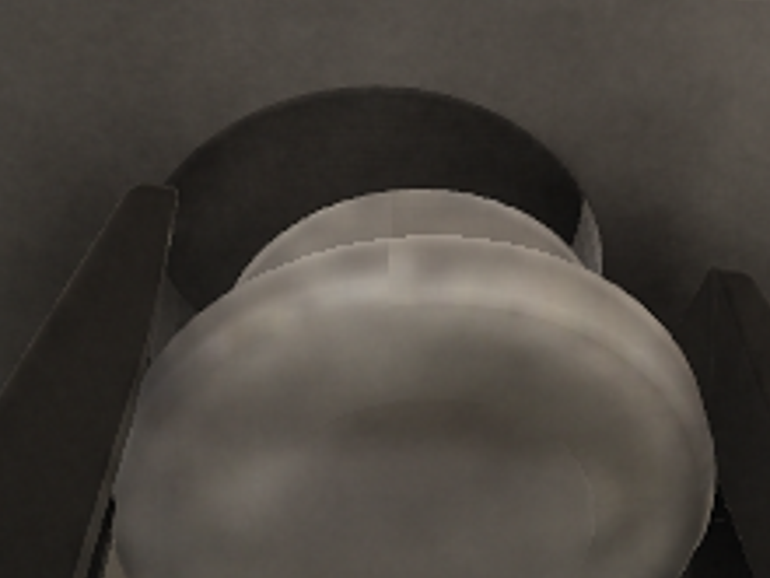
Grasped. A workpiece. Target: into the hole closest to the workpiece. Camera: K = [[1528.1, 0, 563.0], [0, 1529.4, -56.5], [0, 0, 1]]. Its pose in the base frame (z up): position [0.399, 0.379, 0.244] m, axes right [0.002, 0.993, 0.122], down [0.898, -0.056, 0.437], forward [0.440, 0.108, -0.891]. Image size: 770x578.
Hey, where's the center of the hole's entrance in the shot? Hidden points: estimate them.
x=370, y=286

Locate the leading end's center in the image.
x=413, y=345

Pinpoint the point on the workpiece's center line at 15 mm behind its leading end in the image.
x=419, y=492

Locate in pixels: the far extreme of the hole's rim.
x=377, y=462

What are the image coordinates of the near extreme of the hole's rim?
x=362, y=85

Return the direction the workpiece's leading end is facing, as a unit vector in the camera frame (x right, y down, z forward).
[-0.11, -0.45, 0.88]

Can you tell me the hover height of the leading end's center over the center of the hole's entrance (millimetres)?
4 mm

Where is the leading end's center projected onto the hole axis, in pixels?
x=371, y=320

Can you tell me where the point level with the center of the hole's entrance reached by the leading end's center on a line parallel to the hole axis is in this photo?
x=411, y=311

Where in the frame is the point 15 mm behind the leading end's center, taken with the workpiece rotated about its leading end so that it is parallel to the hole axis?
x=420, y=489

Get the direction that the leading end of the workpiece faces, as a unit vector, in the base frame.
[-0.02, 0.01, -1.00]

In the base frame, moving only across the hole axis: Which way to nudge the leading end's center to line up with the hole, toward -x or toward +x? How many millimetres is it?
-x, 3 mm

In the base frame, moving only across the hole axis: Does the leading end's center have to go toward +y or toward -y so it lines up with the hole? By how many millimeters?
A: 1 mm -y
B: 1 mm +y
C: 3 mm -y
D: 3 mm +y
C

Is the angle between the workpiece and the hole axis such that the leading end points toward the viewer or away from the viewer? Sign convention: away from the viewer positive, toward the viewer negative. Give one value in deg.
-1.0

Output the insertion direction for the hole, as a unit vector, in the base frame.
[0.00, 0.00, -1.00]

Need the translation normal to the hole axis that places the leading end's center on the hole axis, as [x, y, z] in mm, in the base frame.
[-2.8, -3.2, 0.0]

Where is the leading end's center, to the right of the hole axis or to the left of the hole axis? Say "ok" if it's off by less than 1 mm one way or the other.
Right

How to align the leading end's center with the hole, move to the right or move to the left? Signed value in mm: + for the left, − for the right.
3

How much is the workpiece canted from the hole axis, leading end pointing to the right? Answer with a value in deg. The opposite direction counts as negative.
0.5

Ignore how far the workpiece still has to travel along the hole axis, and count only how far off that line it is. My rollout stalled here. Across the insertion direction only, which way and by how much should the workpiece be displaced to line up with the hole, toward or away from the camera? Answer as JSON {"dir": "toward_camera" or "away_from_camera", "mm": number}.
{"dir": "toward_camera", "mm": 3}

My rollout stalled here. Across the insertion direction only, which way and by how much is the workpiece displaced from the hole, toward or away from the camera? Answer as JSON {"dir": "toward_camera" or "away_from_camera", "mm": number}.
{"dir": "away_from_camera", "mm": 3}
